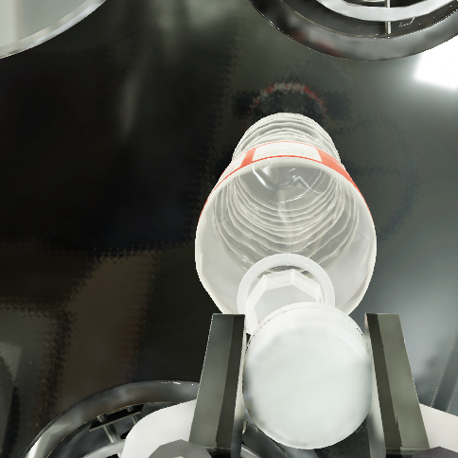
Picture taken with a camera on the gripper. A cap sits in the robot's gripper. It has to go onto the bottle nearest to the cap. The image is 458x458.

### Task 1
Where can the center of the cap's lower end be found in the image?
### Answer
(307, 362)

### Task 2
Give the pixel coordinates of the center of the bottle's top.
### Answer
(286, 318)

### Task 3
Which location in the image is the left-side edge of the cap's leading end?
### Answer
(243, 361)

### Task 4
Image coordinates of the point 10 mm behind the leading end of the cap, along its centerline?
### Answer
(307, 383)

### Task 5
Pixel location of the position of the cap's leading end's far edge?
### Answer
(307, 424)

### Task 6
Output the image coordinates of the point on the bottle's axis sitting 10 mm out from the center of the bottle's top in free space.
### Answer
(286, 337)

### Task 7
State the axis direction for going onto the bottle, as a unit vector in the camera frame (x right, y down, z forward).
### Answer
[0.02, -0.19, 0.98]

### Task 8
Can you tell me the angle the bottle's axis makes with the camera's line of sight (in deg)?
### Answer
27.9

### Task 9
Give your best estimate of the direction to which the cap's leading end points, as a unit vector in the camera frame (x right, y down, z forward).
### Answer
[0.04, -0.05, 1.00]

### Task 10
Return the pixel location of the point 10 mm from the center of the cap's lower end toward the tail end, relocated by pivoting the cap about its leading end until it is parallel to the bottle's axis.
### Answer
(308, 389)

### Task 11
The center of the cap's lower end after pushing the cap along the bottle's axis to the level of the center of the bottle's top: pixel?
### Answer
(304, 298)

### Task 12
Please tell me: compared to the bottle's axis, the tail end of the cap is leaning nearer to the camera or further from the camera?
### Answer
nearer

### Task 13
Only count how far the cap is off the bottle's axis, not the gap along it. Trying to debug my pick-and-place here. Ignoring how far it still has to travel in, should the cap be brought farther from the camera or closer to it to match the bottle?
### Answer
Farther

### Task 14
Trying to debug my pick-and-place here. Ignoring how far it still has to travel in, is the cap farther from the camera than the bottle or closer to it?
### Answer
Closer

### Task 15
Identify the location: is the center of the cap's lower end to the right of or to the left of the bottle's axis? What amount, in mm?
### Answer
5.0 mm right
